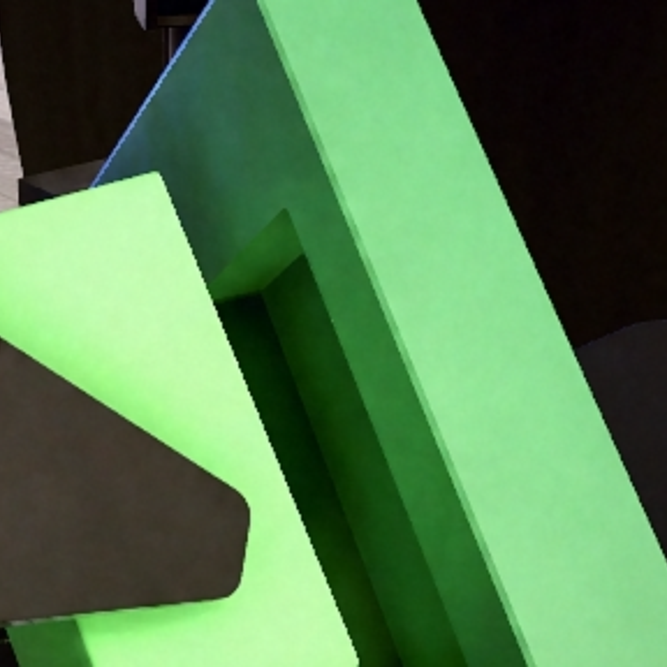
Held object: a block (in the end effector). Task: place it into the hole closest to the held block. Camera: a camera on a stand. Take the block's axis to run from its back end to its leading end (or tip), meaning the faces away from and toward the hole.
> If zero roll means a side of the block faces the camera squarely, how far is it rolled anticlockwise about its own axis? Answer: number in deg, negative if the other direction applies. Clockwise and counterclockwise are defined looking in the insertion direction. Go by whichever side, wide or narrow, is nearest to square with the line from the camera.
+3
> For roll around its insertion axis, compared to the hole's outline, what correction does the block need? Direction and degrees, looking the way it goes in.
Counterclockwise 5°
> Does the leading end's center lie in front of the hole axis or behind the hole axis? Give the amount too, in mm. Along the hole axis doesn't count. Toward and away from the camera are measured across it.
5.3 mm in front
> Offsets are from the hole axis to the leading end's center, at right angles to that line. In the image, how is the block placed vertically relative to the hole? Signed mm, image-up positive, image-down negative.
+10.1 mm
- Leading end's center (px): (208, 434)
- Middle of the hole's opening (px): (317, 488)
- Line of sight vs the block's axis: 64 degrees
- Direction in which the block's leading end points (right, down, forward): [0.88, -0.28, 0.39]
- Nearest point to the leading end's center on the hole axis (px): (213, 519)
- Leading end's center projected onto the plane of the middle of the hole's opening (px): (315, 406)
